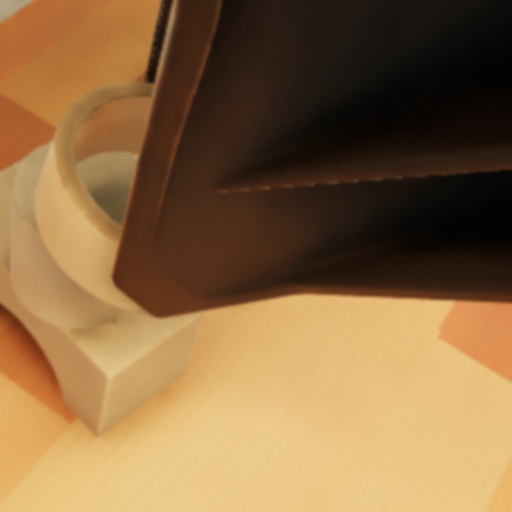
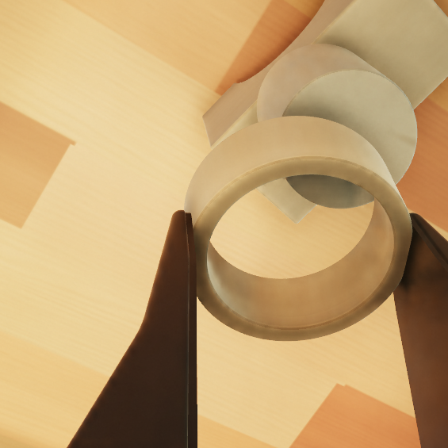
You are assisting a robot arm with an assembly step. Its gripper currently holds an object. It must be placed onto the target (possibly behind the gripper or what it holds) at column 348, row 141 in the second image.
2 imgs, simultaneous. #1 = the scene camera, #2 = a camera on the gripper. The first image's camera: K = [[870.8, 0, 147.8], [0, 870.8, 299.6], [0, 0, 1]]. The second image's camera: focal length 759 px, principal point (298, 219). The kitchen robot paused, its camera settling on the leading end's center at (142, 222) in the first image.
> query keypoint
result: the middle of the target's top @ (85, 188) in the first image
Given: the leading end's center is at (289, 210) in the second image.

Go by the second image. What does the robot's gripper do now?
Tilt the object's back end 11° up in the image, pivoting on its leading end. Shift the object 13.0 mm right and 10.8 mm up in the image. Then push it straight on.
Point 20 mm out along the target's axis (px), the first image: (93, 112)
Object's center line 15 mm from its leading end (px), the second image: (302, 256)
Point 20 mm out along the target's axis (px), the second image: (376, 175)
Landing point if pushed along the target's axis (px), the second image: (283, 197)
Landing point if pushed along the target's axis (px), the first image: (138, 246)
